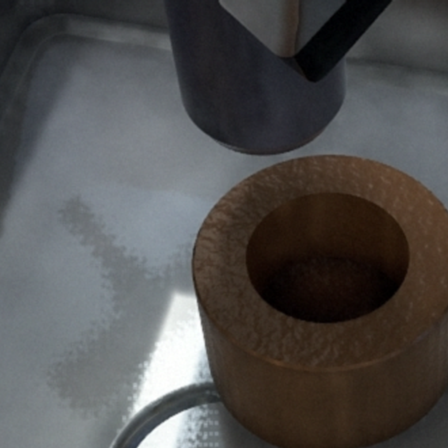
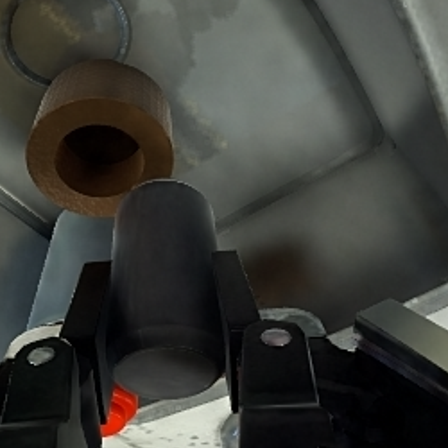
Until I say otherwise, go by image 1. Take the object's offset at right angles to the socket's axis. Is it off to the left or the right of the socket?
left
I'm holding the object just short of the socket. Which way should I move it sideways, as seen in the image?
Right.
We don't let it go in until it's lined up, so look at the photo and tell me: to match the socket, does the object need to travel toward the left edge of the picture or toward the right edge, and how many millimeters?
Toward the right edge, 8.4 mm
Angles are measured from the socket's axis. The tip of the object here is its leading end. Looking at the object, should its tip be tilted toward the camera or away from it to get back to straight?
toward
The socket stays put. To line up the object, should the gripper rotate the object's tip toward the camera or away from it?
Rotate the tip 2° toward the camera.
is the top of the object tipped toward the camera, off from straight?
yes
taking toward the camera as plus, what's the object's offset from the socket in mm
-18.5 mm
